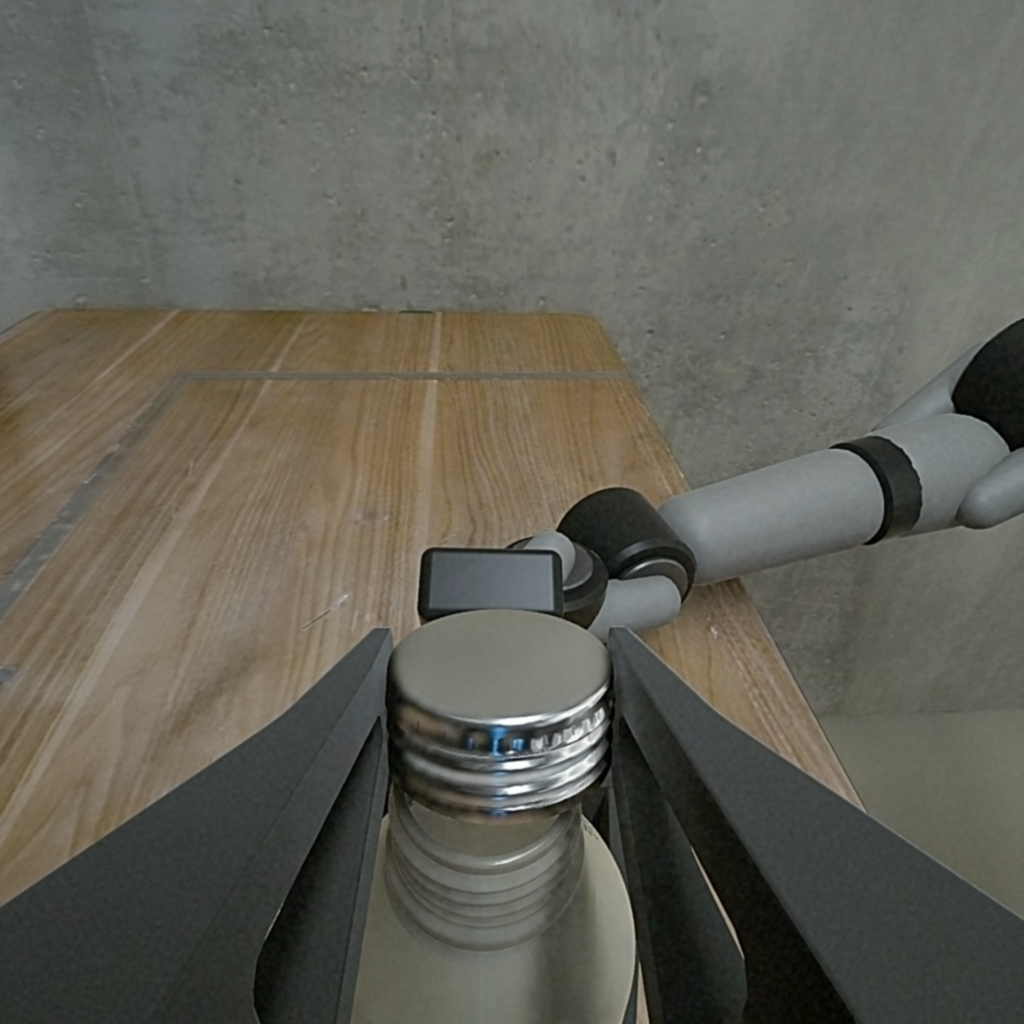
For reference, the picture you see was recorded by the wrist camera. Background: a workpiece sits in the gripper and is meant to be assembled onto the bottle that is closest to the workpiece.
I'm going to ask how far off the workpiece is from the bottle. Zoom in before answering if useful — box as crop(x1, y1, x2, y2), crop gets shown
crop(280, 550, 690, 960)
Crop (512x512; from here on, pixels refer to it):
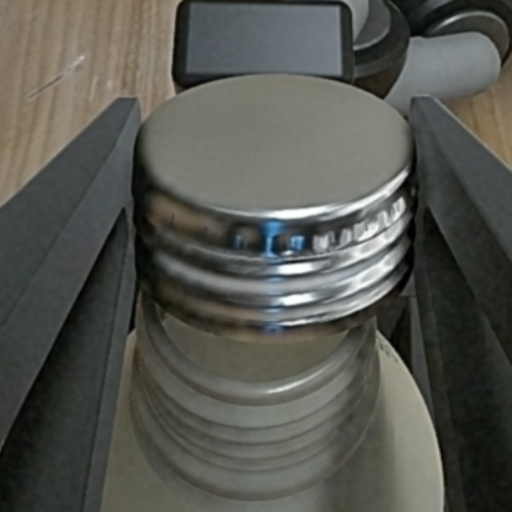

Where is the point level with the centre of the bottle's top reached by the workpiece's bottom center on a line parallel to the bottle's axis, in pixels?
[273, 273]

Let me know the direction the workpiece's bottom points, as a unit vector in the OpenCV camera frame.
[-0.01, 0.96, 0.29]

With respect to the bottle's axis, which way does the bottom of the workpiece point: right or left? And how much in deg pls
Right, 1°

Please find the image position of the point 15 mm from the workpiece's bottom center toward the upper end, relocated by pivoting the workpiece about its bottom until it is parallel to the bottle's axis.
[277, 166]

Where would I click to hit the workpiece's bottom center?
[274, 240]

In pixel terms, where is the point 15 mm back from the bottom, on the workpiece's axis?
[275, 144]

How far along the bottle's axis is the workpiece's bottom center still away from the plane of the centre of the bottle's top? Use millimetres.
7 mm

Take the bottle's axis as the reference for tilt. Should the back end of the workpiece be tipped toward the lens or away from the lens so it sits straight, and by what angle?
Toward the lens, 17°

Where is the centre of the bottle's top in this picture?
[258, 279]

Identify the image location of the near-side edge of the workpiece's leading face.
[272, 343]

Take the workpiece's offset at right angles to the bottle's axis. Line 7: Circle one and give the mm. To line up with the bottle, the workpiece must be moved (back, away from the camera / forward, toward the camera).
Forward, toward the camera, 1 mm
